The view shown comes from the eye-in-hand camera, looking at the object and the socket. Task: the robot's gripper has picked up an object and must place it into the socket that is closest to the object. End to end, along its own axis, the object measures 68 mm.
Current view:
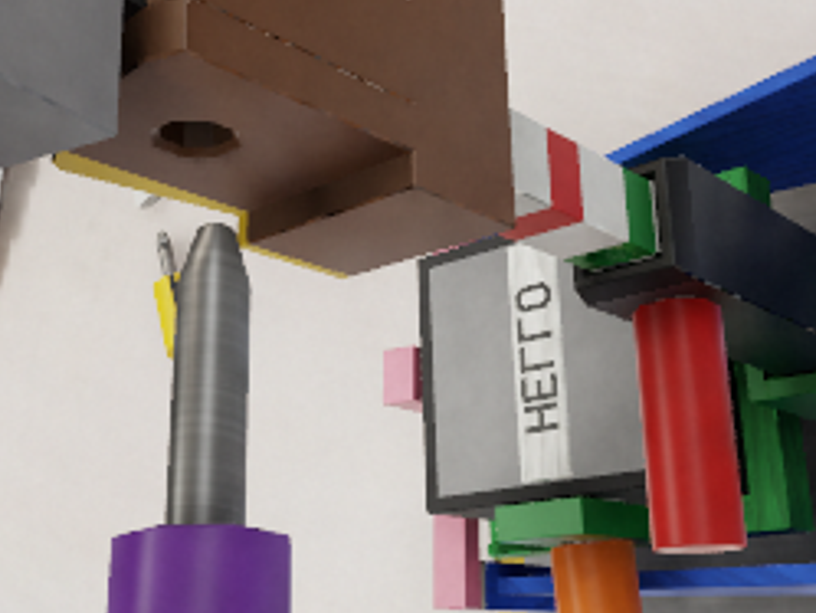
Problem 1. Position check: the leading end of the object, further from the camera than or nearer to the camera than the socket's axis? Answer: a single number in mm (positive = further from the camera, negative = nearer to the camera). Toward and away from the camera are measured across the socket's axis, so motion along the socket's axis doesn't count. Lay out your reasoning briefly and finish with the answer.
Leading end at [216, 229], socket at [195, 138]
Gap along the axis ≈ 11.2 mm
Pushed straight in, it lands at [218, 122]
Its miss has a component of 16.9 px nearer to the camera
Scale that way ≈ 4.09 px/mm
Offset = 16.9 / 4.09 = 4.1 mm
=> -4.1
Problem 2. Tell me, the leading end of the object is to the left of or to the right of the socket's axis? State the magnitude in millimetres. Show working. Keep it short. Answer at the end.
Leading end at [216, 229], socket at [195, 138]
Gap along the axis ≈ 11.2 mm
Pushed straight in, it lands at [218, 122]
Its miss has a component of 22.5 px to the right
Scale that way ≈ 10.01 px/mm
Offset = 22.5 / 10.01 = 2.2 mm
=> Right, 2.2 mm
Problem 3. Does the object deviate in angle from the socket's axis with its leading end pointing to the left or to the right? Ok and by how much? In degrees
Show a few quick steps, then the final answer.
Leading end at [216, 229]
30 mm back along its center line: [204, 541]
If it were straight, that would be at [210, 546]
The difference has a component of 5.9 px to the left
At about 11.49 px/mm, that's 5.9 / 11.49 = 0.5 mm
Its back end leans asin(0.5 / 30) = 1° that way, so its leading end points to the right
=> Right, 1°
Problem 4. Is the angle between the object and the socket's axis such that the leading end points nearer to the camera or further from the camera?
Further
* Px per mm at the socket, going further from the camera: 4.0
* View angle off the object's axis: 64°
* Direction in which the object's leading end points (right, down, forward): [-0.02, -0.92, 0.40]
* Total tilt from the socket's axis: 6°
